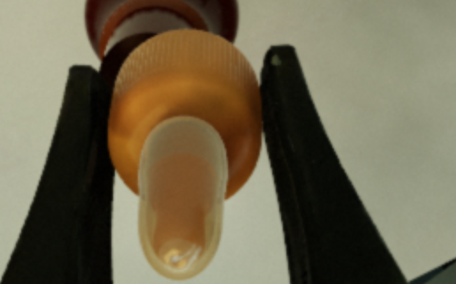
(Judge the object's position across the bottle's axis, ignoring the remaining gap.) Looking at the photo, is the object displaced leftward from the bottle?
No
